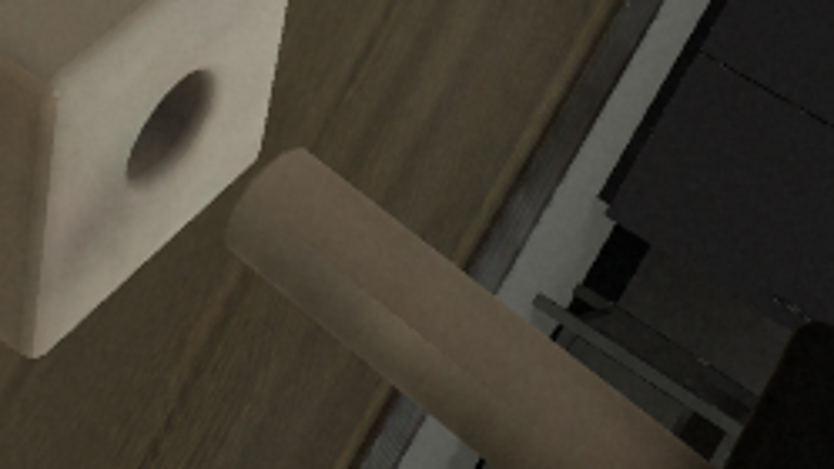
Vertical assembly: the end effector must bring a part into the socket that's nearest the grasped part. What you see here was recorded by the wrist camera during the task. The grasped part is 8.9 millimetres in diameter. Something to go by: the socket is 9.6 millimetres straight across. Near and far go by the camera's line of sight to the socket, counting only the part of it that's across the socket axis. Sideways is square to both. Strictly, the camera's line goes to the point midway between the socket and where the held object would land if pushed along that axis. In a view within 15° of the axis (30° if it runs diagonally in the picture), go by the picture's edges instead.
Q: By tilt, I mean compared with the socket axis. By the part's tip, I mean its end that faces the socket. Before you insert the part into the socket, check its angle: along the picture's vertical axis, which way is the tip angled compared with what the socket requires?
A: Up
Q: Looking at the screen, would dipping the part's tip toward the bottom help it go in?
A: Yes
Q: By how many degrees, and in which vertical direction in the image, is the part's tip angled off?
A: 4° up
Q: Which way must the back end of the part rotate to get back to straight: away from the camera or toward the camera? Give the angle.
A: Away from the camera, 2°
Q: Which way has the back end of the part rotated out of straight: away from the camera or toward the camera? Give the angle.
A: Toward the camera, 2°
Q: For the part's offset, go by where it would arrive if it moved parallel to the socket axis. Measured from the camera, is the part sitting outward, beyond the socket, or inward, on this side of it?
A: Inward
